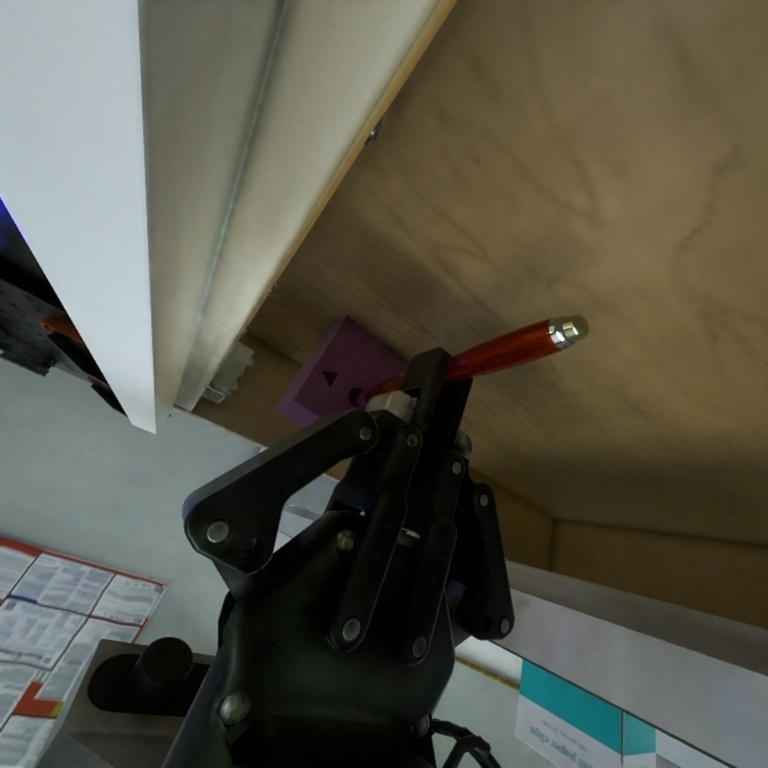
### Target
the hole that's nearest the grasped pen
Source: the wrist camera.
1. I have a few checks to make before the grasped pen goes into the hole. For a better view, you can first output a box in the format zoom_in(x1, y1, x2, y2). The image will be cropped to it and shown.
zoom_in(310, 370, 410, 470)
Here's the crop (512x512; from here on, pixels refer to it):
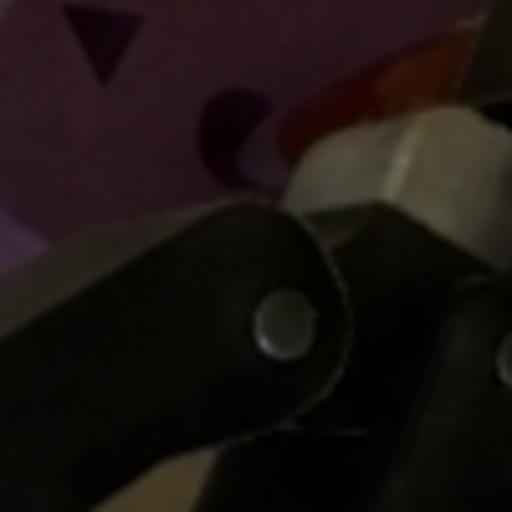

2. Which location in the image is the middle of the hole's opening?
[244, 139]

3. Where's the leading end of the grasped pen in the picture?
[247, 162]

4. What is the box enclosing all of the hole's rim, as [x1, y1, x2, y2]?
[196, 87, 290, 192]

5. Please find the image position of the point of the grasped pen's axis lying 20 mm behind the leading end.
[335, 133]

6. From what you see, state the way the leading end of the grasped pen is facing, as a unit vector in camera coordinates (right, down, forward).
[-0.57, 0.21, 0.80]

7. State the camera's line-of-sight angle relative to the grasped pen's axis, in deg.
32°

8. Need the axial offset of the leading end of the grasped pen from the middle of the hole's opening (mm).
2.6 mm

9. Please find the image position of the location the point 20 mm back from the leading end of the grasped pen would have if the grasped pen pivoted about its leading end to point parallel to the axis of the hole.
[335, 134]

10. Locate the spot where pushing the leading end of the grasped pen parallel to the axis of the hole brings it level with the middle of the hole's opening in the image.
[236, 166]

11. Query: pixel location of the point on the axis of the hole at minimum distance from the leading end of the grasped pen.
[254, 136]

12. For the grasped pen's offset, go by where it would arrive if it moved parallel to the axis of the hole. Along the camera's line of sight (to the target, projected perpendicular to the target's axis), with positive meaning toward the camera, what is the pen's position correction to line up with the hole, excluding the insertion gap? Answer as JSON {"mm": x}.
{"mm": -2.3}
